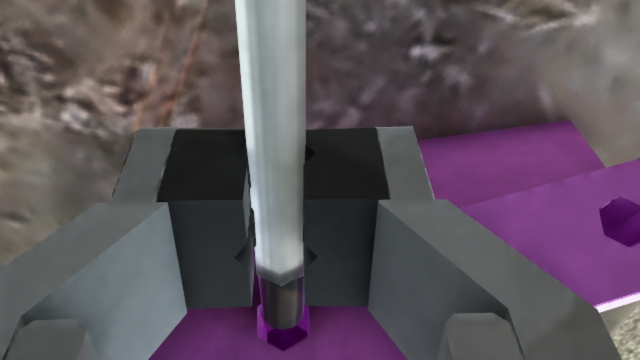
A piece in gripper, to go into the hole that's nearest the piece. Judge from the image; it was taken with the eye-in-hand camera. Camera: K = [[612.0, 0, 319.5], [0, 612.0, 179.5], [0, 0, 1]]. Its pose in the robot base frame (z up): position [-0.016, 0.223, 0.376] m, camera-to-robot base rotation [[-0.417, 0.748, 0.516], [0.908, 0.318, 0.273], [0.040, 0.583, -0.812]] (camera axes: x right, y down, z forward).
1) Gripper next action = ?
Tilt the piece's back end 27.0° toward the bottom of the picture, pivoting on its leading end. Then slide it straight in.
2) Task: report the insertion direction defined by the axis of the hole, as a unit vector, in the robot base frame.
[0.77, 0.35, -0.53]
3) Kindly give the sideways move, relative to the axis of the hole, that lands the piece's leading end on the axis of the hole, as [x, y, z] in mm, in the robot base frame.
[0.1, -0.1, 0.1]
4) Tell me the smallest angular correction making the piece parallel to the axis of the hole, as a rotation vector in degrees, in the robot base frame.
[-11, 25, 0]
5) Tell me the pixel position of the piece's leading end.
[283, 316]
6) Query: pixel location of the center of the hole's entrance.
[283, 320]
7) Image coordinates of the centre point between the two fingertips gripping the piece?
[279, 162]
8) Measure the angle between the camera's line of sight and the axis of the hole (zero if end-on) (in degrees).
9.3
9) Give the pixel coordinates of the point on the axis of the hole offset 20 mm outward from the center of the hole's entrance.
[279, 297]
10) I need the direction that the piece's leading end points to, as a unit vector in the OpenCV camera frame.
[-0.02, 0.76, 0.66]
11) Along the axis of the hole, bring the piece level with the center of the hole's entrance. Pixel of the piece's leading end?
[283, 319]
